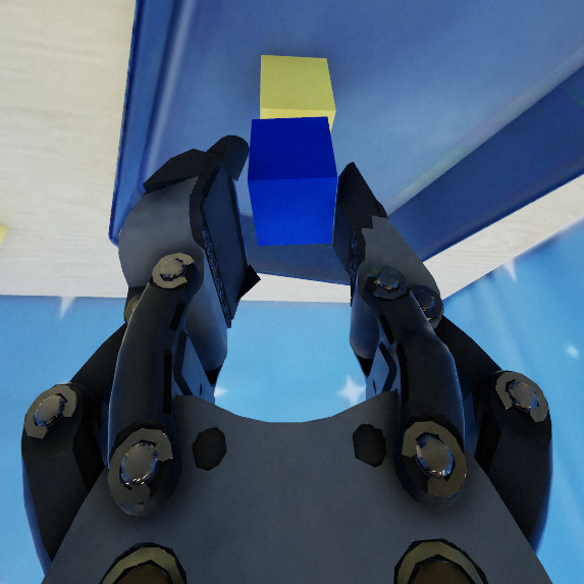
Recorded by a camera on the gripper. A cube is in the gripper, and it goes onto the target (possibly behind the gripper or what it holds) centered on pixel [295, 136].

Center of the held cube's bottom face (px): (290, 154)
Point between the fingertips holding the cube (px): (292, 182)
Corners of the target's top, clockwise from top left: (261, 108), (336, 110), (324, 159), (259, 158)
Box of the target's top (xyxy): [259, 108, 336, 159]
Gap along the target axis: 6.6 mm
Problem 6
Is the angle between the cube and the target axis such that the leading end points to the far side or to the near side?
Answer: Far side
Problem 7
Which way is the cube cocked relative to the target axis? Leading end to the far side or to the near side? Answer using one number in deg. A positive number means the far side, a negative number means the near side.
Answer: +8
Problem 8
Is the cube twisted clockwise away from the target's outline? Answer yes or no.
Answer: No
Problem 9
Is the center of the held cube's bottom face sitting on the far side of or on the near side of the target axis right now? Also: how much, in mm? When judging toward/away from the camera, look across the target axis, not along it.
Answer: 3.0 mm to the far side
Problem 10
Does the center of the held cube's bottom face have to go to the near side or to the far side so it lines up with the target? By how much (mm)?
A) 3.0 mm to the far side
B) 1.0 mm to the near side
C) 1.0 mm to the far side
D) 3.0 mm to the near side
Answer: D
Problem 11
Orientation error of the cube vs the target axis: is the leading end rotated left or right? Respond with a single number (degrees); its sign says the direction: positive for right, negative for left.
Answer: 0
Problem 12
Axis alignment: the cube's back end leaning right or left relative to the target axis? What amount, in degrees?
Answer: 0°
